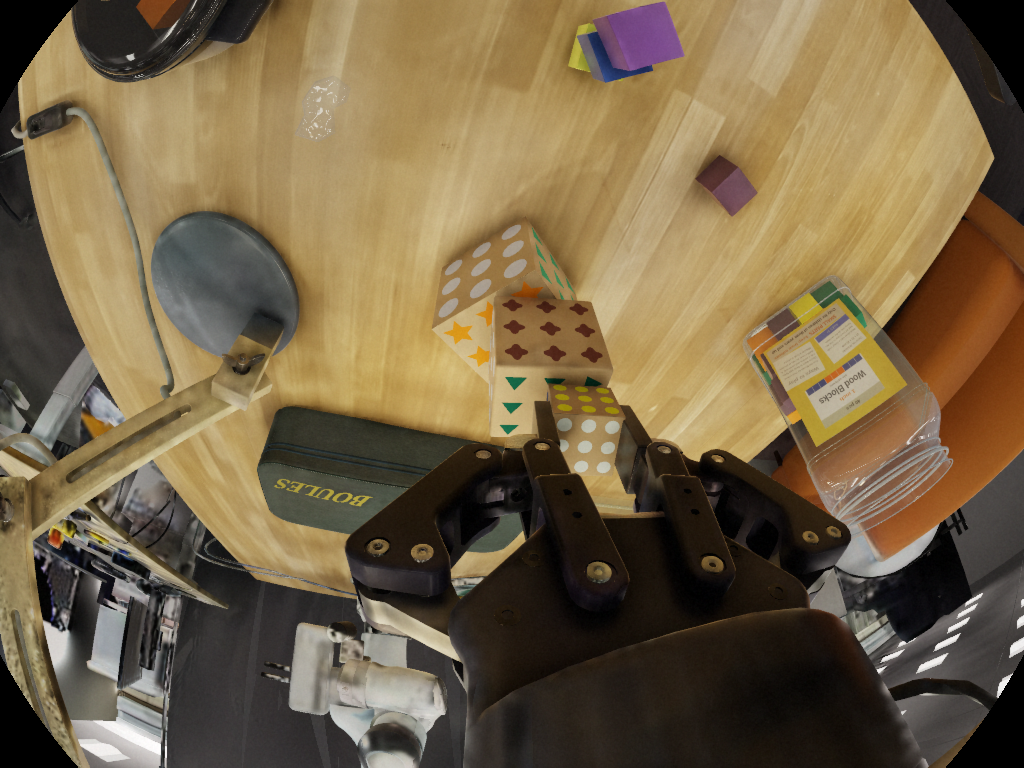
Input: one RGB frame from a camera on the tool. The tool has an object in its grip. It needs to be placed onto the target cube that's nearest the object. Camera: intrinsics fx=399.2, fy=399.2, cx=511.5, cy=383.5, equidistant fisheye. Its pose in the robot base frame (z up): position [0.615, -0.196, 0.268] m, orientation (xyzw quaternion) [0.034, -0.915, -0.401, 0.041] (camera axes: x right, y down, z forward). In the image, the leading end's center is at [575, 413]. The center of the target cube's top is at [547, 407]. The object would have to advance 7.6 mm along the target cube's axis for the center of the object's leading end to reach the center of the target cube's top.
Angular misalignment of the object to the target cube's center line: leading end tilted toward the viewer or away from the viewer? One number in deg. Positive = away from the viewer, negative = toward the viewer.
+24
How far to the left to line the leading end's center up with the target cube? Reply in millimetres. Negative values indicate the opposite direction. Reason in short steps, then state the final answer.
Leading end at [575, 413], target cube at [547, 407]
Gap along the axis ≈ 7.6 mm
Pushed straight on, it lands at [573, 401]
Its miss has a component of 26.0 px to the right
Scale that way ≈ 2.06 px/mm
Offset = 26.0 / 2.06 = 12.6 mm
Answer: +12.6
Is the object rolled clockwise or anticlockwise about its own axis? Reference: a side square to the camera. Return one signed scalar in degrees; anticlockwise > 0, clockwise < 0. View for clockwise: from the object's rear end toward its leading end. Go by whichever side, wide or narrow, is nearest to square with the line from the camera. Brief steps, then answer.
Across its leading end, its midline runs from [544, 411] to [605, 415]
Square to the camera, that would run from [545, 422] to [605, 404]
So it's rolled about 22° clockwise
Answer: -22
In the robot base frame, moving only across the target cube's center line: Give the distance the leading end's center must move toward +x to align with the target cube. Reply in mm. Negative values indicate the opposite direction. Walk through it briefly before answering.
Move to the right ≈ -12.6 mm, along [-0.96, -0.29, 0.00]
Move away from the viewer ≈ 1.5 mm, along [-0.29, 0.96, 0.00]
x: -12.6 × -0.96 + 1.5 × -0.29 = 11.7 mm
Answer: +11.7
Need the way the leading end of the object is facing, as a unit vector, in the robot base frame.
[-0.09, 0.40, -0.91]
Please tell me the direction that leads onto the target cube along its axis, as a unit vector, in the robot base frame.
[0.00, 0.00, -1.00]
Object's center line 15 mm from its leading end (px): [579, 429]
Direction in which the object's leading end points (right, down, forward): [0.01, -0.39, 0.92]
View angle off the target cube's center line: 51°
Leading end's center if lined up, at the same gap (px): [549, 419]
